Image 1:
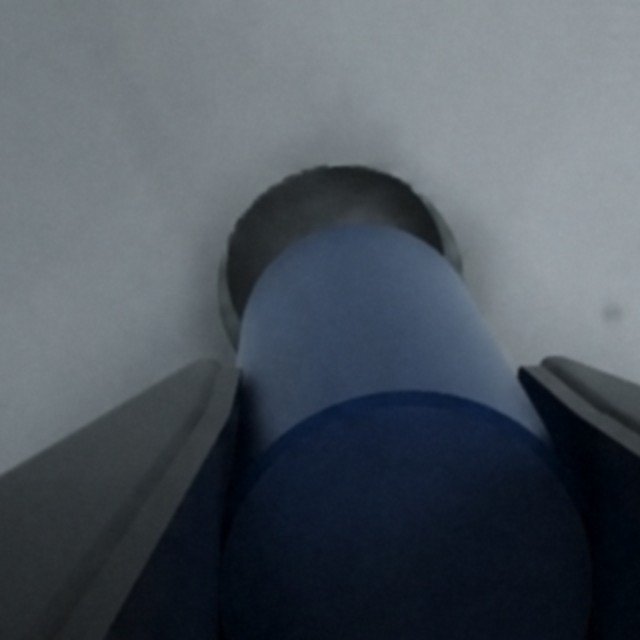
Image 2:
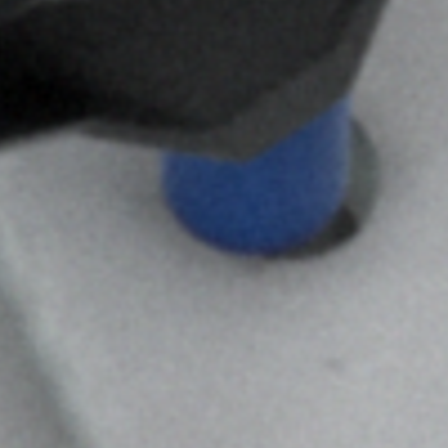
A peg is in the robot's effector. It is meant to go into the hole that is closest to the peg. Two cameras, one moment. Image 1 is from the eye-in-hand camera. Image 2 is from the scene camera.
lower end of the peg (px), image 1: [359, 338]
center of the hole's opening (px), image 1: [341, 287]
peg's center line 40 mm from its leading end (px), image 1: [393, 516]
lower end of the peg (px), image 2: [253, 176]
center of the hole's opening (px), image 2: [281, 172]
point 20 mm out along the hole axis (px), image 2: [301, 50]
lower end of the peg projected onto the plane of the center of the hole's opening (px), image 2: [251, 193]
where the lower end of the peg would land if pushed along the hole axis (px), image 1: [357, 333]

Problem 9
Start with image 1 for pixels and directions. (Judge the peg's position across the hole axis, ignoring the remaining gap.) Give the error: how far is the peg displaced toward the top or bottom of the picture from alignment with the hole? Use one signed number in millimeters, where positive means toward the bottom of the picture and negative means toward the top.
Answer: +3 mm

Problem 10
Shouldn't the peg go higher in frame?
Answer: Yes

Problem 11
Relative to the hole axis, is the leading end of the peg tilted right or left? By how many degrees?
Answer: 0°

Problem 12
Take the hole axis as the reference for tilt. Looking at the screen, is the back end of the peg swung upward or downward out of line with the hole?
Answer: downward

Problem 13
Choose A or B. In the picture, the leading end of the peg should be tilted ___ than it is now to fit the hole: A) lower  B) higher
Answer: A
